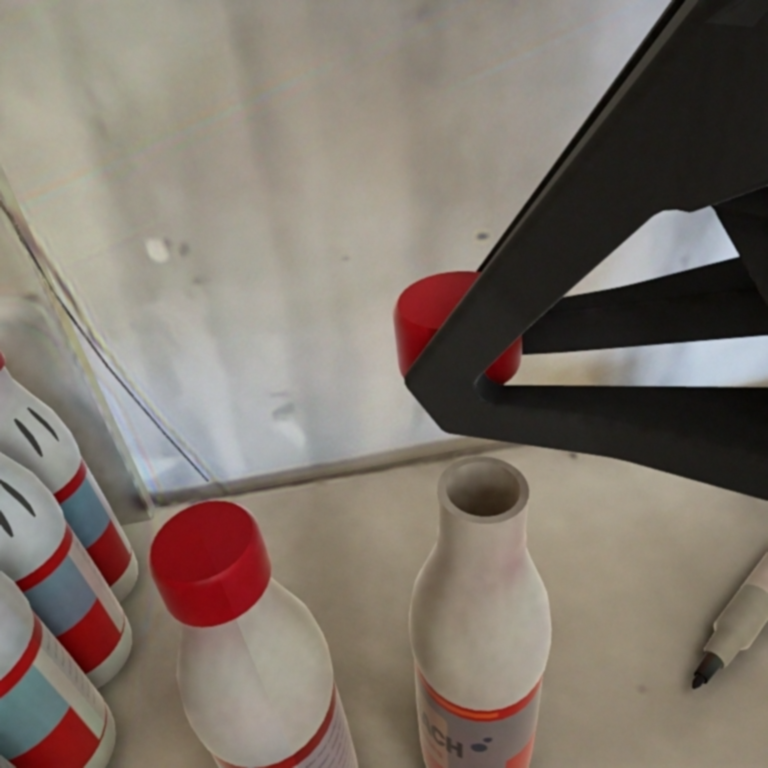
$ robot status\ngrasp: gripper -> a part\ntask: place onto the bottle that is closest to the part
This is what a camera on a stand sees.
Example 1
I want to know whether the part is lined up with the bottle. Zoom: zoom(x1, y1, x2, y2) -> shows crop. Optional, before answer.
zoom(290, 190, 700, 600)
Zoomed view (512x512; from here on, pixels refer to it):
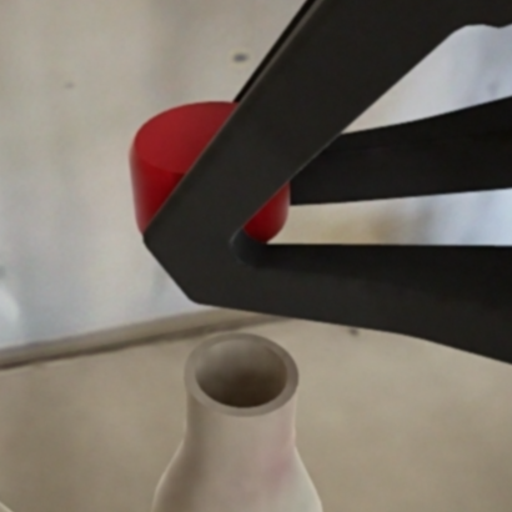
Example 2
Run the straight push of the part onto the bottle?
Not yet. Swing the part's top 3° right, pivoting on its lower end. Move the part 5.5 mm right and 4.0 mm closer to the camera. Then slide it straight on.
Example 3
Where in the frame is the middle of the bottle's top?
(240, 372)
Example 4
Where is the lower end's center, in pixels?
(210, 211)
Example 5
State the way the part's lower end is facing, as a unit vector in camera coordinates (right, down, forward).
[0.13, 0.79, 0.60]
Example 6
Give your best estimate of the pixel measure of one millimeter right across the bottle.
5.4
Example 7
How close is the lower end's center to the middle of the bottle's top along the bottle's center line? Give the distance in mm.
33.6 mm
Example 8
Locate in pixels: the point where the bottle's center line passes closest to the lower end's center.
(245, 225)
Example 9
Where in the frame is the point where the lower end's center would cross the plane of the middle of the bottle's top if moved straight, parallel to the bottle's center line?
(211, 355)
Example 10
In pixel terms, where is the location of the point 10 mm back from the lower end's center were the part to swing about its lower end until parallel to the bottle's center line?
(210, 158)
